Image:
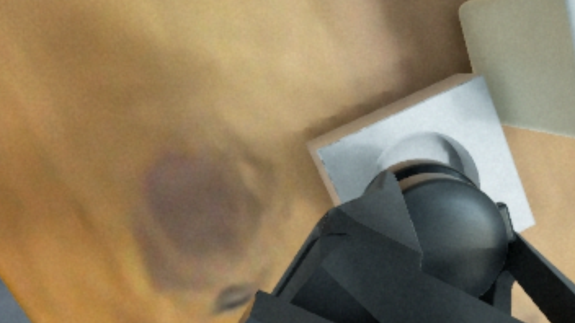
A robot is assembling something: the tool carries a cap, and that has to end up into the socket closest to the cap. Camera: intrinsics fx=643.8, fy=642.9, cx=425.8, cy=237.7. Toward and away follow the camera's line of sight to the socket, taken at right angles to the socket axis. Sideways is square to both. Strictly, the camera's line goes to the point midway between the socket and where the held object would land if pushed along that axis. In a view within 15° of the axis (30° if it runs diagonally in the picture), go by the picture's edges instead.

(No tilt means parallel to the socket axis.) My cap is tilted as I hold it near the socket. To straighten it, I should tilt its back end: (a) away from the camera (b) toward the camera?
a

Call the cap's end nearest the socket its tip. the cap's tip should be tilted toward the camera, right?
yes

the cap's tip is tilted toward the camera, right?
no

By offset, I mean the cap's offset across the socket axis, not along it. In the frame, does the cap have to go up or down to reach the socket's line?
It has to go up in the frame.

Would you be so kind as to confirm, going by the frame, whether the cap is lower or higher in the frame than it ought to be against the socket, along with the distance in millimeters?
Lower, 11.1 mm

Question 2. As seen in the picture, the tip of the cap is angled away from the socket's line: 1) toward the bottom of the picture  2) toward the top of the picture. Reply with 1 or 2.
2

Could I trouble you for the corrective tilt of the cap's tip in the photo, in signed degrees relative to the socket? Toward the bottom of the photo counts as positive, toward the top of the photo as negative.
+6°

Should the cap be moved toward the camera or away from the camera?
away from the camera
